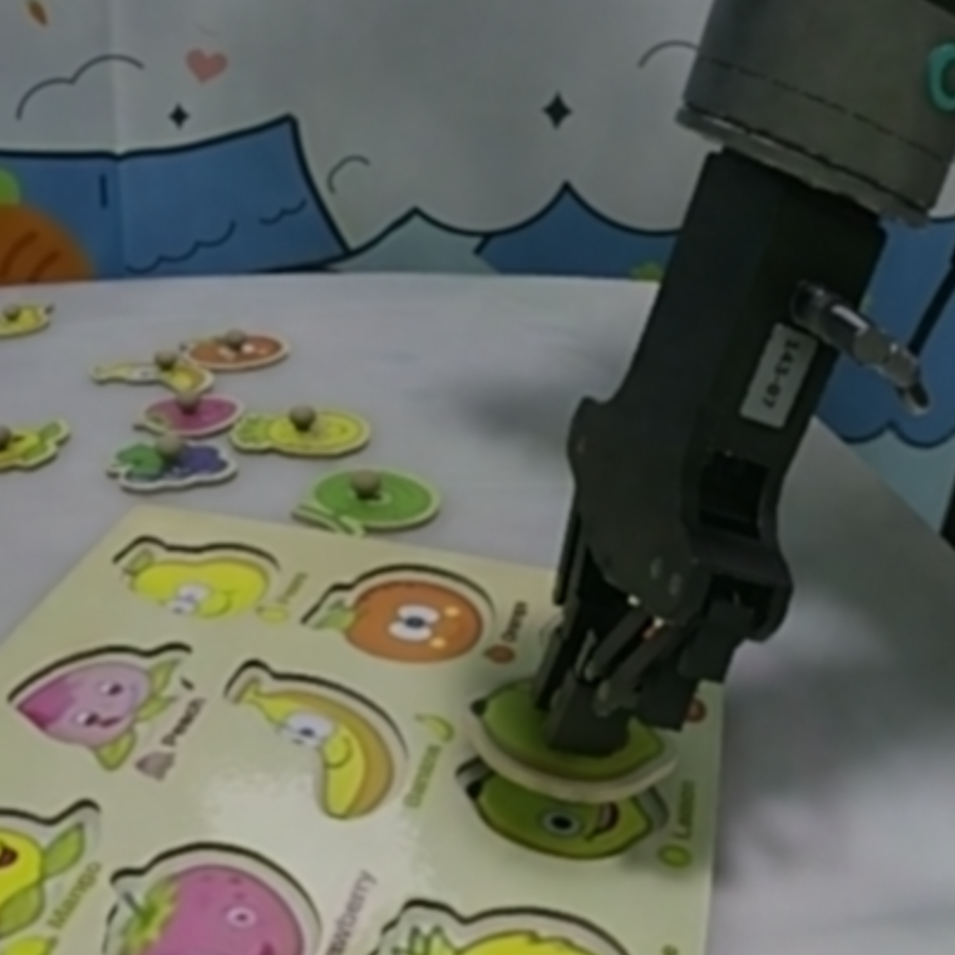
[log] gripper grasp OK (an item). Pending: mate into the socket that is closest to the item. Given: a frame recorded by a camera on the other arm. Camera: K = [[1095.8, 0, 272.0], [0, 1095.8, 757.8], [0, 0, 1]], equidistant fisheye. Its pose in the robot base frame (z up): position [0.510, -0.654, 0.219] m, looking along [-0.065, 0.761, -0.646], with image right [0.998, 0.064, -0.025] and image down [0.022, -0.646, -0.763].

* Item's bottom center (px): (568, 738)
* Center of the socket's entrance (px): (563, 792)
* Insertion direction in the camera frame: [0.03, 0.76, 0.65]
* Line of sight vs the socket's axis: 49 deg
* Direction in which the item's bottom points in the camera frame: [0.00, 0.76, 0.65]
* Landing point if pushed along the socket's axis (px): (559, 785)
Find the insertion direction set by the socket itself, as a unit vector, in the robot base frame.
[0.00, 0.00, -1.00]
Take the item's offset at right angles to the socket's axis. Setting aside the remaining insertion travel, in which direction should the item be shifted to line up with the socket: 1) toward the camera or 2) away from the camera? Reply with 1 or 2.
1
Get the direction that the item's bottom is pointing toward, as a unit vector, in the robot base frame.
[-0.02, 0.00, -1.00]
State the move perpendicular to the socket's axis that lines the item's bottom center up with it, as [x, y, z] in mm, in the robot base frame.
[0.8, -2.9, 0.0]
